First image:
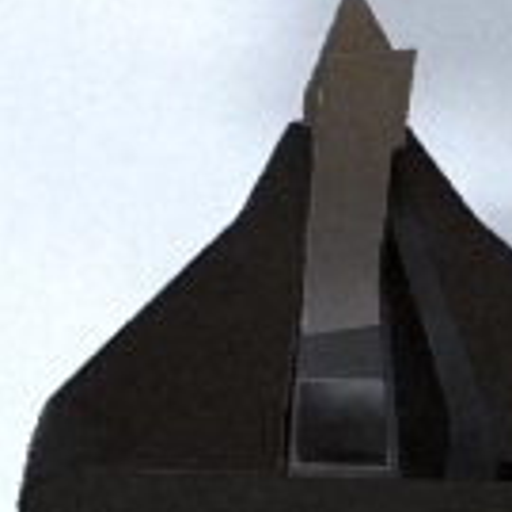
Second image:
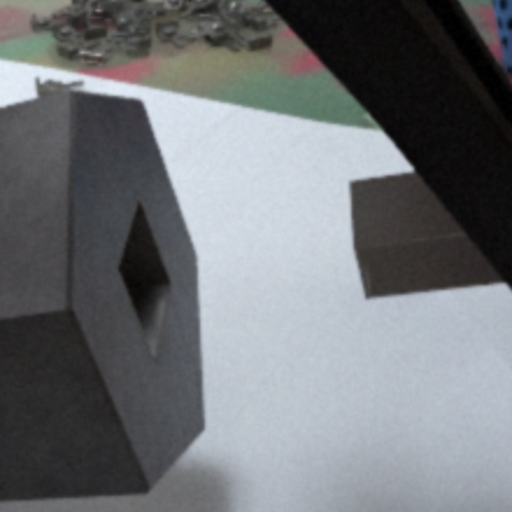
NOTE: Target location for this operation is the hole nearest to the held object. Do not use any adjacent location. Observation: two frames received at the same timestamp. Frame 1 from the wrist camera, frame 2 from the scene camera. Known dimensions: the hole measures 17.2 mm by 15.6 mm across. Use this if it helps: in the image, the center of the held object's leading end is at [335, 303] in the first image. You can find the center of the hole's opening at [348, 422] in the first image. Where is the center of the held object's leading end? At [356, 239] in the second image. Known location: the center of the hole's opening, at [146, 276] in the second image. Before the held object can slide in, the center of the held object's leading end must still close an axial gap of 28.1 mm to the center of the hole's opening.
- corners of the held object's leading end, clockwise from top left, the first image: [290, 283], [365, 273], [381, 325], [304, 336]
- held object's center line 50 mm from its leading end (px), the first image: [361, 42]
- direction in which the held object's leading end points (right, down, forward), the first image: [-0.07, 0.79, 0.60]
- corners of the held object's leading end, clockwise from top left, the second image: [347, 181], [361, 233], [365, 299], [352, 246]
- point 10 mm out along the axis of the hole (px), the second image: [215, 266]
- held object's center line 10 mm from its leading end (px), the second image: [438, 228]
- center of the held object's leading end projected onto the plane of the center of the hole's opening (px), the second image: [155, 271]
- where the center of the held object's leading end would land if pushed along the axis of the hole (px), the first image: [324, 411]
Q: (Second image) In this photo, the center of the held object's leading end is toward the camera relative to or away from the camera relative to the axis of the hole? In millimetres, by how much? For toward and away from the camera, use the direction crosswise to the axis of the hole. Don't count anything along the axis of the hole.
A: away, 5 mm
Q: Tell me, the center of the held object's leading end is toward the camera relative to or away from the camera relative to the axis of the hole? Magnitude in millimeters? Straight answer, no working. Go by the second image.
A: away, 5 mm
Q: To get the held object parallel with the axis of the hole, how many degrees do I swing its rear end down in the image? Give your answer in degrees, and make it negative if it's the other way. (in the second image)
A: -1
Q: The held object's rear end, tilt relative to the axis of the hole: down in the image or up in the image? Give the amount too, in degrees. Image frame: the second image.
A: down, 1°
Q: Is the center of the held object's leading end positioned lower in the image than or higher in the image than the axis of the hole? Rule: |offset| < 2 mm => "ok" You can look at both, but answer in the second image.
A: ok
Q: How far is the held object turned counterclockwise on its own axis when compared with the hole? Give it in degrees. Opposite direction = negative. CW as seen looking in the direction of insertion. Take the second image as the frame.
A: +12
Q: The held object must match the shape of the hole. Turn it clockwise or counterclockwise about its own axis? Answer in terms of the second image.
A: clockwise
